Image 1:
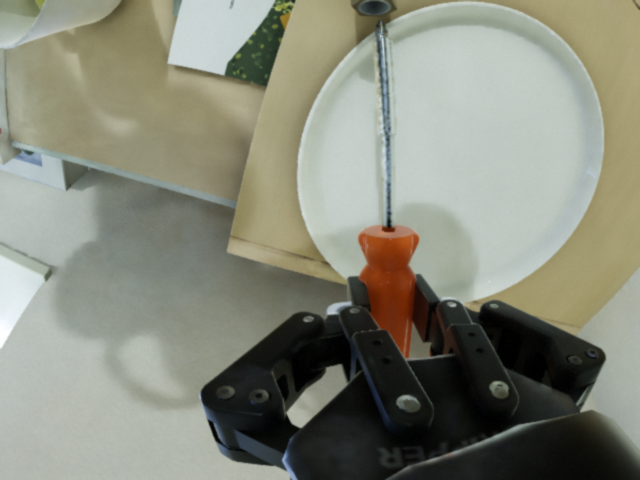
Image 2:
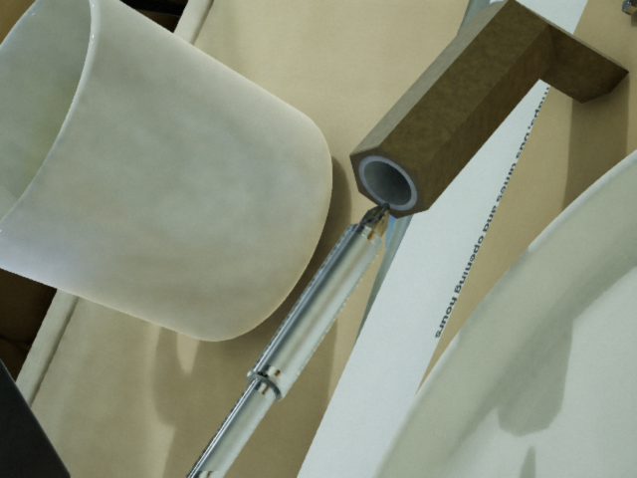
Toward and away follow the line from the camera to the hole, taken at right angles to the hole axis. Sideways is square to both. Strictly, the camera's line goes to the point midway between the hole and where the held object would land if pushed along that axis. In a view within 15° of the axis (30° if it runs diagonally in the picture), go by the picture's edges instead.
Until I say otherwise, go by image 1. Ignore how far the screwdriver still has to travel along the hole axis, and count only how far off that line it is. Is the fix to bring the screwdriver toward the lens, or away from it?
Toward the lens, 3 mm.
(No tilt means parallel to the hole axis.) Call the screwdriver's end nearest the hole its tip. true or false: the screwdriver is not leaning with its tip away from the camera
true
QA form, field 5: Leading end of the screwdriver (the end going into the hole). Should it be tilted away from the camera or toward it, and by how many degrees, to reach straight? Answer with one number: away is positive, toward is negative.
6°
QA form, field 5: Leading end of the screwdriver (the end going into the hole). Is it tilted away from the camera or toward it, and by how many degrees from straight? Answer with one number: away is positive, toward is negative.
-6°
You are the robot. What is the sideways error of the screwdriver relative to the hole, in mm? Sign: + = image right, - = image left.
+2 mm
